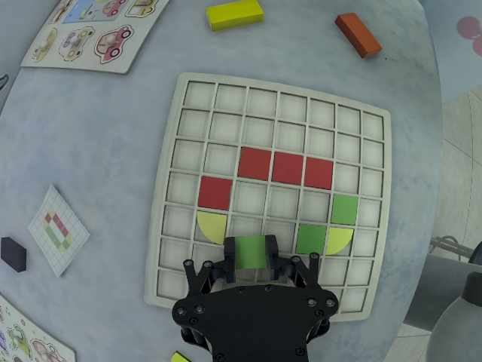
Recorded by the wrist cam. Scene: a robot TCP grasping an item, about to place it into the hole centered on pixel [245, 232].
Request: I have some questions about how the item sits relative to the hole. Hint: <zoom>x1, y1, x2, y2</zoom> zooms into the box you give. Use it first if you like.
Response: <zoom>190, 200, 310, 320</zoom>
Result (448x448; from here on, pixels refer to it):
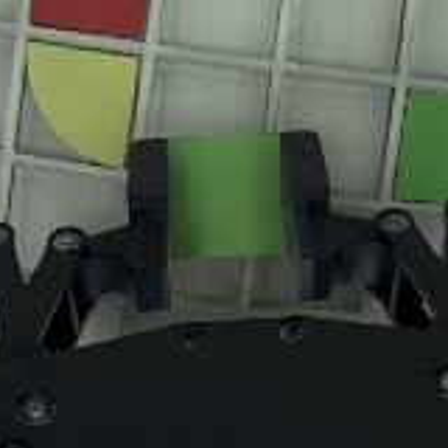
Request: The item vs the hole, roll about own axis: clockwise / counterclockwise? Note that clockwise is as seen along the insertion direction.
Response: counterclockwise
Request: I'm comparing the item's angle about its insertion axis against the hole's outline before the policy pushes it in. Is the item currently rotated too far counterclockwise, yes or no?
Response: Yes.
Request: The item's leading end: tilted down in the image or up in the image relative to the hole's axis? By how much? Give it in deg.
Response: Hard to tell from this view: somewhere between 10° up and 31° down. A closer look or another angle would help.
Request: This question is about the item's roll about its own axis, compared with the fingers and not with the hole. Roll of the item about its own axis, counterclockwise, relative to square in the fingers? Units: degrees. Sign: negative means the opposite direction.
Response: 0
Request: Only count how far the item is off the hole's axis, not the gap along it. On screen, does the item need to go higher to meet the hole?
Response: Yes
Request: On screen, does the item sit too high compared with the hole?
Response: No
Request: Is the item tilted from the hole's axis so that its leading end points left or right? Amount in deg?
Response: Unclear from this view: probably between 28° left and 12° right. I'd look again from closer, or from another side.
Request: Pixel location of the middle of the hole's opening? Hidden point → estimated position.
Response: (206, 123)
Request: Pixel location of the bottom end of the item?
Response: (225, 195)
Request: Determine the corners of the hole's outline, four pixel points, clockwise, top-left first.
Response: (155, 56), (272, 72), (256, 187), (139, 172)
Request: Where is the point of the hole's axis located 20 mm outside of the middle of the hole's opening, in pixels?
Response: (210, 136)
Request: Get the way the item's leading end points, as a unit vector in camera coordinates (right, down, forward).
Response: [0.01, 0.20, 0.98]
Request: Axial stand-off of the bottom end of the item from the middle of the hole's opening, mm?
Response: Unclear when looking along the axis: roughly 7 to 28 mm. A side view would help.
